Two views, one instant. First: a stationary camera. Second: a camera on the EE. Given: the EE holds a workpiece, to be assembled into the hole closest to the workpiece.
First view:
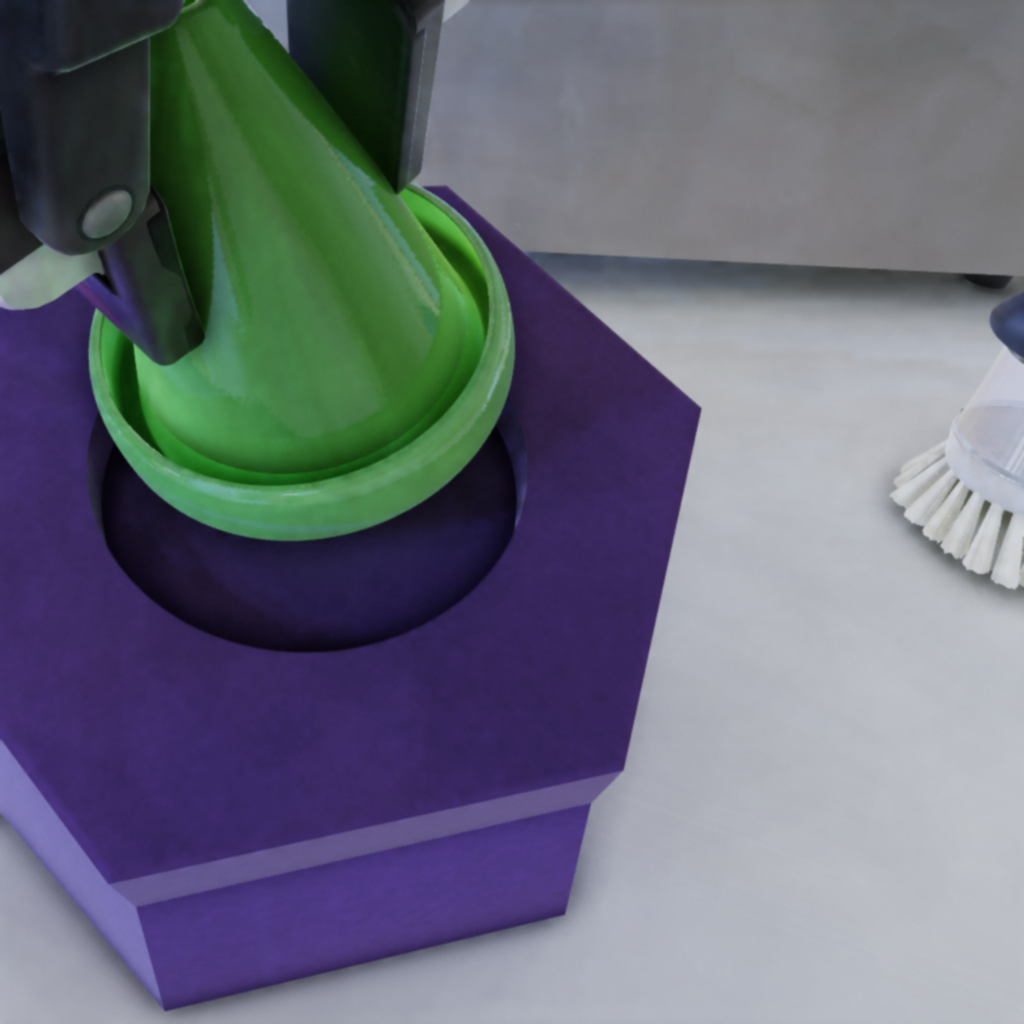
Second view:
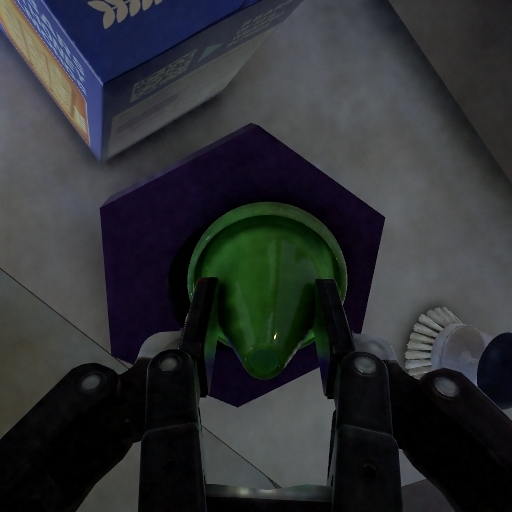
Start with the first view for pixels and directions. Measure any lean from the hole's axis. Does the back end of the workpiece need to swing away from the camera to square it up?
Yes

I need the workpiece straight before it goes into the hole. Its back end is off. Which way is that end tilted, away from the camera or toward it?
Toward the camera.

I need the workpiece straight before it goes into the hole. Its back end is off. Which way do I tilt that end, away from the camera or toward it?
Away from the camera.

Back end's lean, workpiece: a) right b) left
b

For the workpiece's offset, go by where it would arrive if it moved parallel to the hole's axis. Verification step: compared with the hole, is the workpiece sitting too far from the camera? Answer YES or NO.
YES

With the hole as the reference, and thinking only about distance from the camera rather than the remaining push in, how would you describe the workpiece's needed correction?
Closer to the camera
